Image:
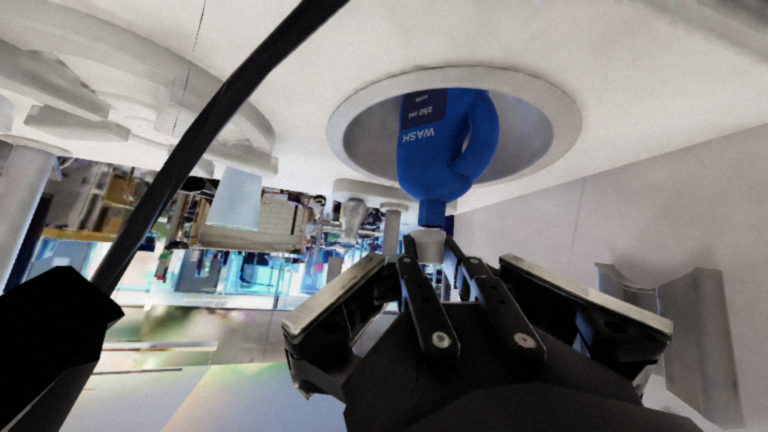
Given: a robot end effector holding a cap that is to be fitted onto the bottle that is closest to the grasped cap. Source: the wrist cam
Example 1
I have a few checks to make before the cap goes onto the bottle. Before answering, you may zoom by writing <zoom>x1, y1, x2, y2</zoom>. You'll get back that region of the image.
<zoom>360, 190, 460, 290</zoom>
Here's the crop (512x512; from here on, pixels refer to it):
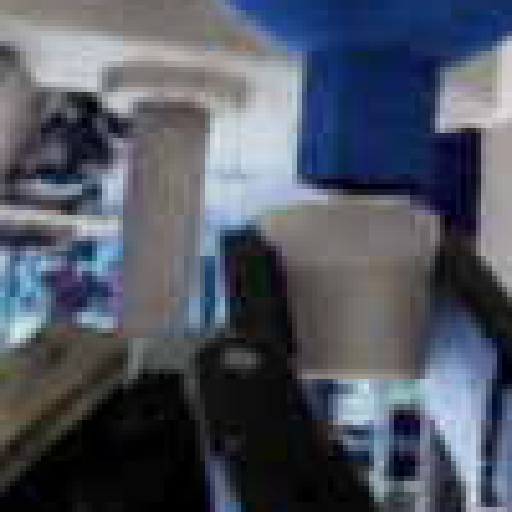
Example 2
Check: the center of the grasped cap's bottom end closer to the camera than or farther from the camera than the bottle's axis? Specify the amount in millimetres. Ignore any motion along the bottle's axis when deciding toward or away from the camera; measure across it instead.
Hard to tell from this view: somewhere between 10 mm closer and 11 mm farther. A closer look or another angle would help.
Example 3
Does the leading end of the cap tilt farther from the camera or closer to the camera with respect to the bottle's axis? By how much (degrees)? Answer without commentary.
Farther, 0.1 degrees
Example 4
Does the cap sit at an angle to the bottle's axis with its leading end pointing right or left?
Left
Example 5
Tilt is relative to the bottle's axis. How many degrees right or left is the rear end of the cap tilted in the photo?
4.3° right.
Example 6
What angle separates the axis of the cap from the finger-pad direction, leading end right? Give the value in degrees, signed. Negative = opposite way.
1.2
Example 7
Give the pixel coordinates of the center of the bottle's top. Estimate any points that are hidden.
(363, 186)
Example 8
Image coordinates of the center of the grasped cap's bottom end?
(346, 214)
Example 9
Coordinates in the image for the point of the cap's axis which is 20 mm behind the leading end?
(347, 356)
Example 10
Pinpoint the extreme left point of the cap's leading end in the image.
(257, 213)
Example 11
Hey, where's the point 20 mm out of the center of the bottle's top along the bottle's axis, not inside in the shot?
(353, 329)
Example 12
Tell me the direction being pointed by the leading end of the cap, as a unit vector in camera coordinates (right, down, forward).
[0.03, -0.98, 0.19]
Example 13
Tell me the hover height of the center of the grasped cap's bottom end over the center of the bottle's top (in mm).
4 mm
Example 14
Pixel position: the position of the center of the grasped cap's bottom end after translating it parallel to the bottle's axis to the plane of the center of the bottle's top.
(348, 187)
